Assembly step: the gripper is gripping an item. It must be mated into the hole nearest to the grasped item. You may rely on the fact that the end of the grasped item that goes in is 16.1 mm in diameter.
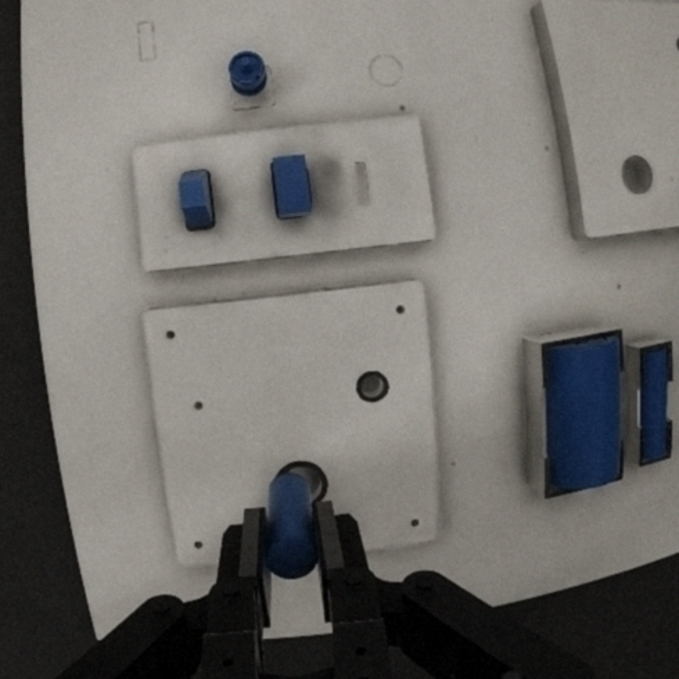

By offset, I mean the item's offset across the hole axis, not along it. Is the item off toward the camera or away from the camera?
toward the camera
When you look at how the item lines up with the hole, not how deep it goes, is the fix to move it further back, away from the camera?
Yes
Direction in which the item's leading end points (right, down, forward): [0.05, -0.04, 1.00]
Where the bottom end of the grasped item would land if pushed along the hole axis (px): (289, 480)
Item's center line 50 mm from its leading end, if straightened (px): (290, 549)
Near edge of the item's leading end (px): (288, 472)
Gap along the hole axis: 12.3 mm
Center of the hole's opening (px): (301, 486)
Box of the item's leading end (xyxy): [268, 472, 310, 509]
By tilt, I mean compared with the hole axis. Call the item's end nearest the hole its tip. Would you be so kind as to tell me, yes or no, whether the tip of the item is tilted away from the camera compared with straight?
No
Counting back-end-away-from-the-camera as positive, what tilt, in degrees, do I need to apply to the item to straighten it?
-3.8 degrees
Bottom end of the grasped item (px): (289, 491)
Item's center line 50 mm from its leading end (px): (292, 558)
